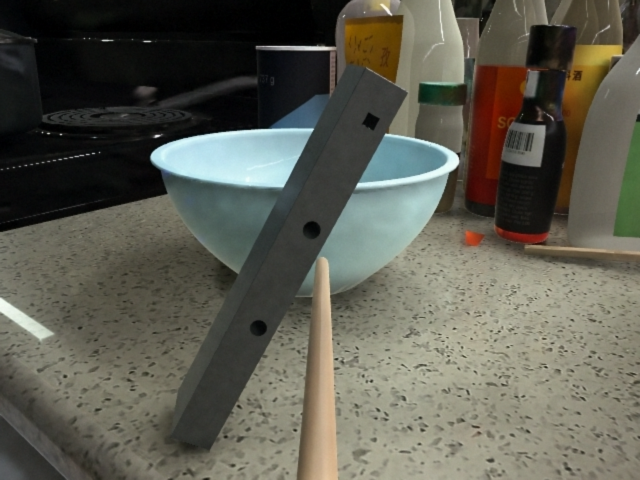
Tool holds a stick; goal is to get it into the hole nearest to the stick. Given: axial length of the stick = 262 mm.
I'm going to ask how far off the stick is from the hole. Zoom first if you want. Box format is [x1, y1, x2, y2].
[260, 190, 390, 320]
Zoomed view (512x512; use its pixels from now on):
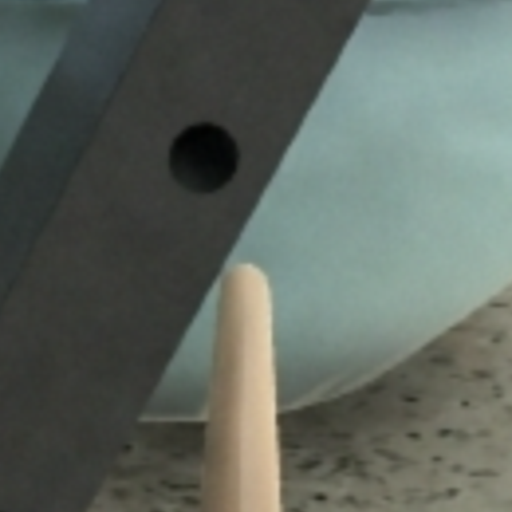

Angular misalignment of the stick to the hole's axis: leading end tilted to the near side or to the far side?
far side

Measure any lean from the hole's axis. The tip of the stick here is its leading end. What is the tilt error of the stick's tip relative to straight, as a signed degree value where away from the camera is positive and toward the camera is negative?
+3°

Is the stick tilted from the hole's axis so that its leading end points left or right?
right

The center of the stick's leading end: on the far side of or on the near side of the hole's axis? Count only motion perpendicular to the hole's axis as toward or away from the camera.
far side

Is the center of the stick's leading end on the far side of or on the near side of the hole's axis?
far side

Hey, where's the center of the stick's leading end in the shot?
[244, 279]

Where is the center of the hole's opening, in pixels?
[203, 158]

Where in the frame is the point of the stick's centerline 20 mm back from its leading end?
[242, 391]

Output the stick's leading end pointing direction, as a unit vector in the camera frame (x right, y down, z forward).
[0.01, -0.33, 0.94]

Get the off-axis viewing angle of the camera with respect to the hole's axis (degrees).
20

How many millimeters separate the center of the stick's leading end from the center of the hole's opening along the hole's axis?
23.6 mm

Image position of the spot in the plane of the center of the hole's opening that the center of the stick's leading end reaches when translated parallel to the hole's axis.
[204, 175]

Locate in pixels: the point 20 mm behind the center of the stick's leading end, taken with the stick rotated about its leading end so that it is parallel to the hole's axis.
[288, 391]
